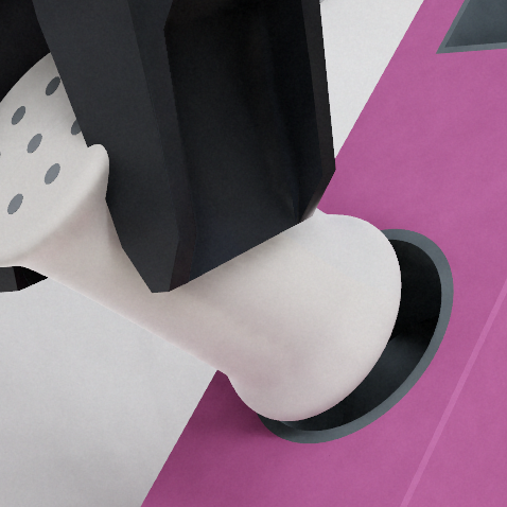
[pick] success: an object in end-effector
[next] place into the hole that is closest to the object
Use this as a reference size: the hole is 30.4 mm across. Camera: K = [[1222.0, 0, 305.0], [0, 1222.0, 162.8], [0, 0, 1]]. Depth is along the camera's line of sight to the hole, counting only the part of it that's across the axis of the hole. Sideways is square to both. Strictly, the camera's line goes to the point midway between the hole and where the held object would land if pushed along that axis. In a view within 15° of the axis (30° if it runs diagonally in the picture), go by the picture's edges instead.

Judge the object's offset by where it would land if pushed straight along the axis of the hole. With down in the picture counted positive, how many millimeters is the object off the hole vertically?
2 mm
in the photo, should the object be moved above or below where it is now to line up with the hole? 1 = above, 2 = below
1
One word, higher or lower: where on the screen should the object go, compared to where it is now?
higher
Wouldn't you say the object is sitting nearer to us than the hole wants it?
No
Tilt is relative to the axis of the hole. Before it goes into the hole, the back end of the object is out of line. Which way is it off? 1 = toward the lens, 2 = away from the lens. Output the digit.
1
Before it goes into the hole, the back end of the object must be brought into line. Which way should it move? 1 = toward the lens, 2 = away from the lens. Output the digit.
2
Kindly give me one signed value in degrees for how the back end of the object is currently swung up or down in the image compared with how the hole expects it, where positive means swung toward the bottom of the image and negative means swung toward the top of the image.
+8°
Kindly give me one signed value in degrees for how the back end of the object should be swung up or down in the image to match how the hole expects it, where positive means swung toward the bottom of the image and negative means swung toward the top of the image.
-8°
